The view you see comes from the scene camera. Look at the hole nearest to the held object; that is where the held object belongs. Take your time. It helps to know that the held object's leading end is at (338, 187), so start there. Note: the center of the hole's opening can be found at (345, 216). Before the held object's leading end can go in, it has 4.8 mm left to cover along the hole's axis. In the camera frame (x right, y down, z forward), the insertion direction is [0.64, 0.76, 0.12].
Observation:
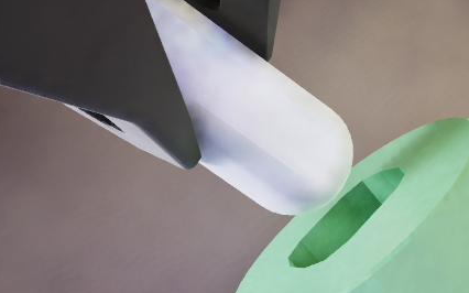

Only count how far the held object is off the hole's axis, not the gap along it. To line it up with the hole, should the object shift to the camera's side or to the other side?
the camera's side

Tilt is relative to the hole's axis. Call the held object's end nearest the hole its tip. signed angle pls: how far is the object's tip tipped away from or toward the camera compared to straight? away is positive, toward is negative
+2°

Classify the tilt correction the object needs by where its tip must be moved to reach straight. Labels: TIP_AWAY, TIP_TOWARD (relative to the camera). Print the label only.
TIP_TOWARD

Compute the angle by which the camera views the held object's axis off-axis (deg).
75

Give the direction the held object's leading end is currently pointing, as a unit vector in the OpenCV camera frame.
[0.80, 0.58, 0.15]

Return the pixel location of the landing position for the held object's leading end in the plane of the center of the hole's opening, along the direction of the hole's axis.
(353, 204)
